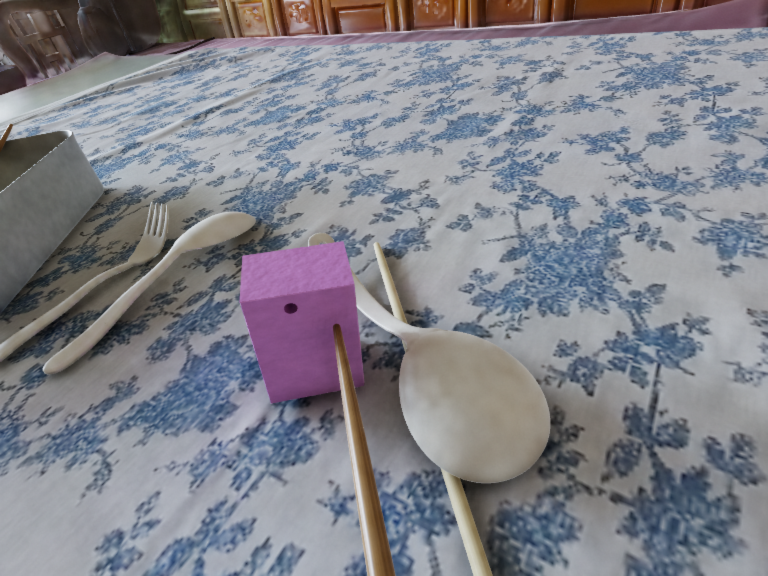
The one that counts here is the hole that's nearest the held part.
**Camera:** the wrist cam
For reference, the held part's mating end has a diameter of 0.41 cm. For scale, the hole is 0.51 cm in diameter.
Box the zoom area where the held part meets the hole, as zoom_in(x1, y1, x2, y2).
zoom_in(250, 240, 420, 410)
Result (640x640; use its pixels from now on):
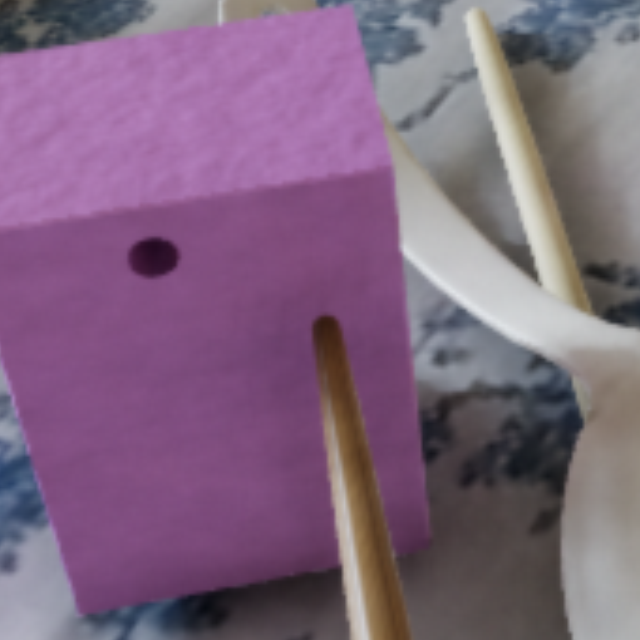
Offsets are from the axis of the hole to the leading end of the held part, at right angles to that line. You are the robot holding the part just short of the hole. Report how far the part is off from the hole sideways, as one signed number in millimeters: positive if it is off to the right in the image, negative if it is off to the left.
+16 mm
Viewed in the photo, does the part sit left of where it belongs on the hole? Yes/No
No
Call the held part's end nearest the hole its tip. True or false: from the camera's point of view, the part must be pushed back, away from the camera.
False
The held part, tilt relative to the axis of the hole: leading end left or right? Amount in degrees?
right, 1°
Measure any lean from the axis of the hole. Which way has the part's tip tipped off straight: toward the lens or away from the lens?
Away from the lens, by 7°.
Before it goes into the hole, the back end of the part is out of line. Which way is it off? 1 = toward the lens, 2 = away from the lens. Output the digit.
1
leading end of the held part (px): (325, 323)
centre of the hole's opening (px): (153, 257)
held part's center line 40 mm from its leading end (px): (374, 592)
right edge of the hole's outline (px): (179, 254)
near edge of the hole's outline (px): (150, 238)
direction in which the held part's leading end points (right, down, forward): [-0.19, -0.50, 0.85]
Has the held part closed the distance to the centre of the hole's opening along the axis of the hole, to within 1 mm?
no
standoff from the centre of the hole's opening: 3 mm
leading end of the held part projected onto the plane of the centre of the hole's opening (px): (321, 303)
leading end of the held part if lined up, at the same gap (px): (154, 277)
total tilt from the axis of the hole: 7°
